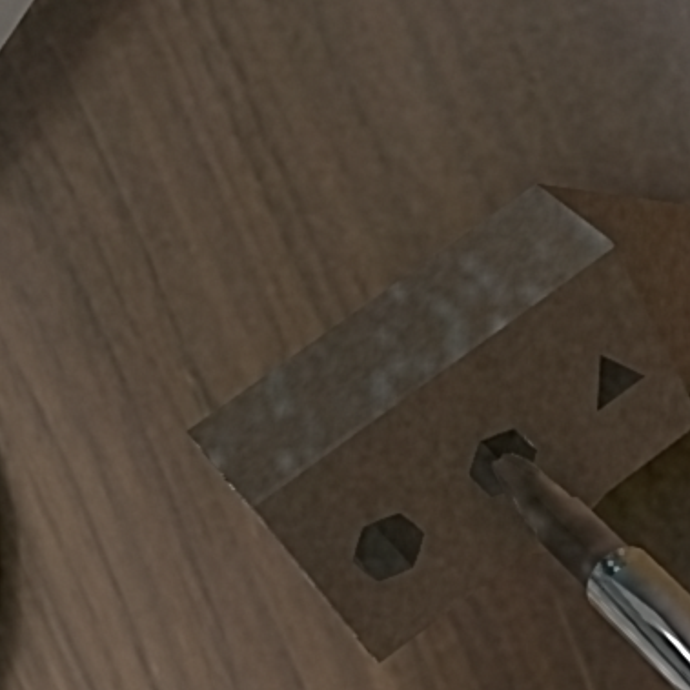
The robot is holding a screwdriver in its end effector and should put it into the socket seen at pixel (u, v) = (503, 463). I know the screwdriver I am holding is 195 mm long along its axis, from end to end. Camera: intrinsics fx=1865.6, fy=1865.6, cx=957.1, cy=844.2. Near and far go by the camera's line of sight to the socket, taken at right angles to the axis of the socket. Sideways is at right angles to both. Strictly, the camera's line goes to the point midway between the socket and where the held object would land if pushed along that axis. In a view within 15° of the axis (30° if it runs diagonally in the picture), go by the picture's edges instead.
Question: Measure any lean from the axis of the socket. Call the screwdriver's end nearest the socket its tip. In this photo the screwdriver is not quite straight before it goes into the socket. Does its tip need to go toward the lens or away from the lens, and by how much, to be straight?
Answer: Away from the lens, 6°
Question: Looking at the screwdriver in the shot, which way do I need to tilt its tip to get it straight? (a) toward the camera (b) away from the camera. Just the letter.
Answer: b
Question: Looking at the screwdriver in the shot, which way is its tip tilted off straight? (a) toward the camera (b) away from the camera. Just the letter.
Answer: a
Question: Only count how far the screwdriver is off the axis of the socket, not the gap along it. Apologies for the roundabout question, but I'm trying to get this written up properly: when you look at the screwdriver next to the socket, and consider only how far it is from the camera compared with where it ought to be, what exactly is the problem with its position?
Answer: It's too close to the camera
